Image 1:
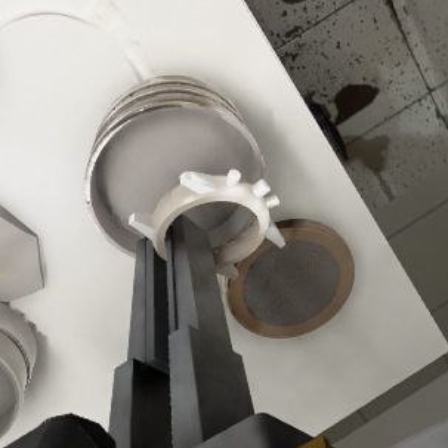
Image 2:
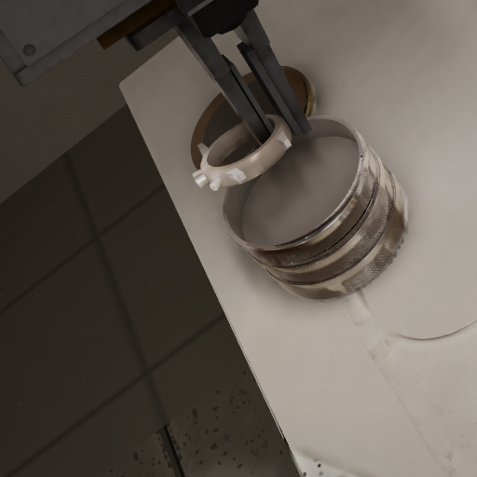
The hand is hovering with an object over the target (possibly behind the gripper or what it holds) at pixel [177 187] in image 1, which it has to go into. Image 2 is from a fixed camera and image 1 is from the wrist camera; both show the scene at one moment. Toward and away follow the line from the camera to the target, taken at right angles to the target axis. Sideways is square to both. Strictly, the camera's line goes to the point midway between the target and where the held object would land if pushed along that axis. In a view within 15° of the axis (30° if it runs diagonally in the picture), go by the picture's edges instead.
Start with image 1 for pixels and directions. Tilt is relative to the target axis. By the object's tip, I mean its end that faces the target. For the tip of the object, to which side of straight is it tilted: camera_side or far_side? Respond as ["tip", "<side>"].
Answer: ["tip", "camera_side"]
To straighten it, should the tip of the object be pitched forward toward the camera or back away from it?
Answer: The tip should be pitched back away from the camera.
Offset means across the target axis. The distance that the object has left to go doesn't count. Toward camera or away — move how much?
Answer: 4 mm toward the camera.
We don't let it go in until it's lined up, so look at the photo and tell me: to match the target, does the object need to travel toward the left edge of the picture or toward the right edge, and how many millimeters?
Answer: Toward the left edge, 10 mm
